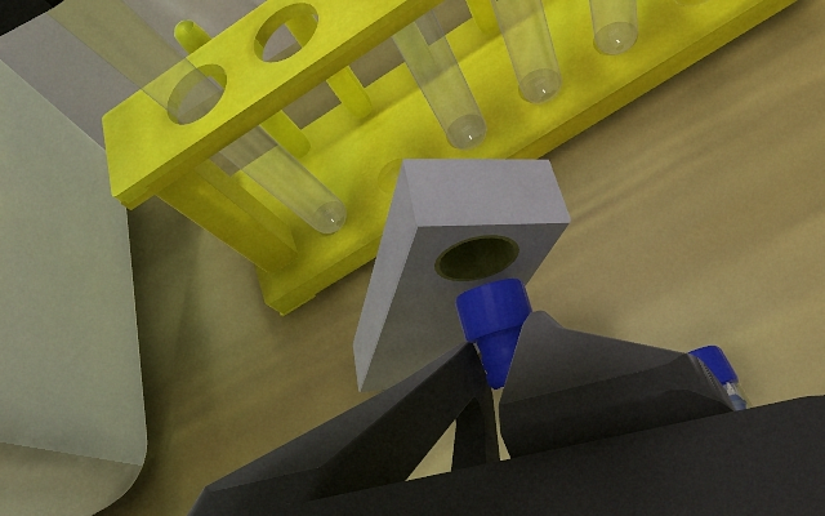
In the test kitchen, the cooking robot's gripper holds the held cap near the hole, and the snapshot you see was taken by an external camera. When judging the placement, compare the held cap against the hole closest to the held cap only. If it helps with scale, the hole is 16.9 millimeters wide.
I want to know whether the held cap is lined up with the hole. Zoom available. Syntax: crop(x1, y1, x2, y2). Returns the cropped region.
crop(410, 210, 580, 380)
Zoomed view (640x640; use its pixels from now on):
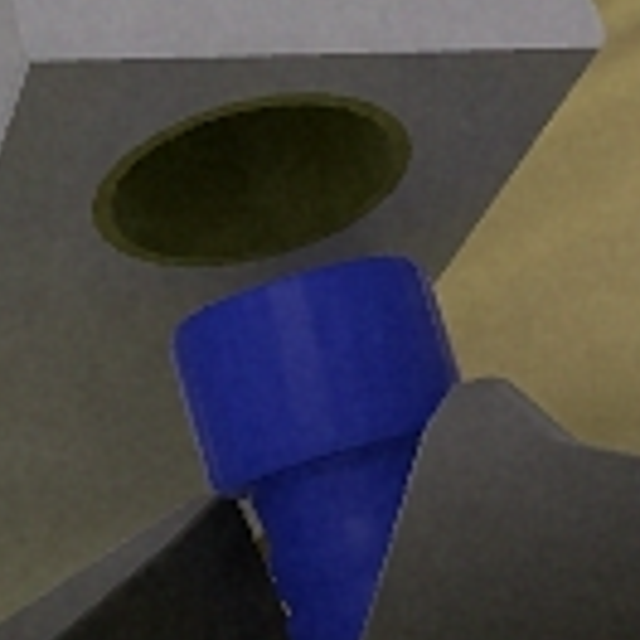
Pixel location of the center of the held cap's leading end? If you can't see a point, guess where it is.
(294, 298)
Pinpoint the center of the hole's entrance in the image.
(251, 185)
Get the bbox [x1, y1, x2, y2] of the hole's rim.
[109, 103, 394, 258]
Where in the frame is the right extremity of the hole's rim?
(394, 148)
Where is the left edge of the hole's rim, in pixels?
(111, 221)
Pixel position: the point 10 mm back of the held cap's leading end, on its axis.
(344, 459)
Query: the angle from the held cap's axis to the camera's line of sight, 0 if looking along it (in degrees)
80
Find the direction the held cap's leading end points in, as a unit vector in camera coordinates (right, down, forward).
[-0.26, -0.93, 0.25]
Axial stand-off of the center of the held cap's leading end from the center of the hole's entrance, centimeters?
0.5 cm
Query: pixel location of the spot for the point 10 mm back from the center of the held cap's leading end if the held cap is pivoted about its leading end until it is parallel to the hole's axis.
(334, 450)
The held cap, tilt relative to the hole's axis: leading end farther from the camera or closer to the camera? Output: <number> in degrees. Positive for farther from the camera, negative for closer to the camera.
-16
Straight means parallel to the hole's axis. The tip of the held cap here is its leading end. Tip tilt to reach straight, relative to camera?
16° away from the camera.
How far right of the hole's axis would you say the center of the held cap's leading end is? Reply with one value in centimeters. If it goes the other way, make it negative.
0.1
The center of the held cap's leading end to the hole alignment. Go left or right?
Left
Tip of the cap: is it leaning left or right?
Left.
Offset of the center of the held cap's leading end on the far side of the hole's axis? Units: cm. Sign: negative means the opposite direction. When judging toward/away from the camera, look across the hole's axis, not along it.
0.6
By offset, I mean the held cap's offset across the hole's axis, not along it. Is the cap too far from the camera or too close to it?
Too far from the camera, by 6 mm.
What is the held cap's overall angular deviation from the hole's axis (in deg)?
16
